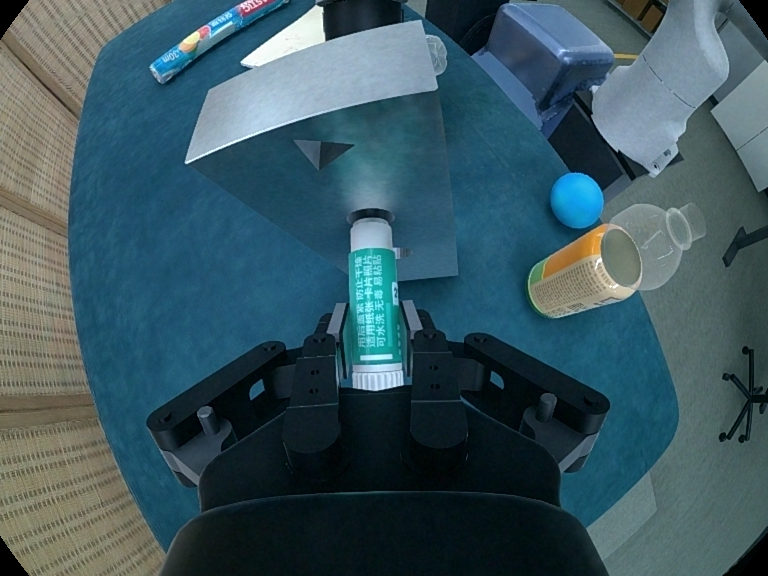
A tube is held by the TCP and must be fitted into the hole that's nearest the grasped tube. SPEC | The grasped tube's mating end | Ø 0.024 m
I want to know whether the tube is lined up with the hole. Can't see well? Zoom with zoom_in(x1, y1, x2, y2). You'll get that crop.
zoom_in(230, 110, 490, 370)
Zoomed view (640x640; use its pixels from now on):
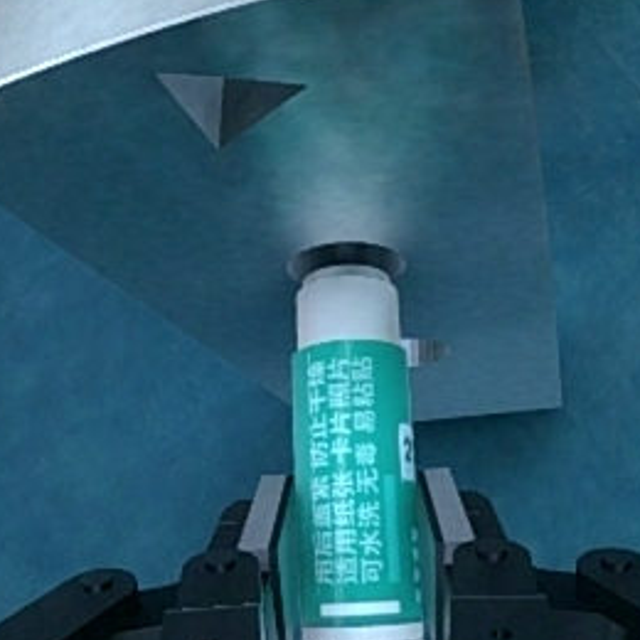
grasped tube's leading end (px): (346, 282)
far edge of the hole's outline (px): (346, 291)
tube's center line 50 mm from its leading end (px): (356, 516)
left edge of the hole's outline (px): (287, 270)
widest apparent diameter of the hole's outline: 118 px
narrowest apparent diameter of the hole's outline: 49 px
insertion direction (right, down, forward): [-0.04, -0.98, 0.21]
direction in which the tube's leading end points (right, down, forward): [-0.05, -0.98, 0.19]
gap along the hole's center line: 1 mm
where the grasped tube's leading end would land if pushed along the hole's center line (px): (346, 275)
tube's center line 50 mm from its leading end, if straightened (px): (354, 515)
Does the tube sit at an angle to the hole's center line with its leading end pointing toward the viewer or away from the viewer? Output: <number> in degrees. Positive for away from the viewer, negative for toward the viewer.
-1
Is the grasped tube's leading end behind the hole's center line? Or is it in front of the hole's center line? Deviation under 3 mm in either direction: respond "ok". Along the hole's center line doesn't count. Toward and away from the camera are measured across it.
behind
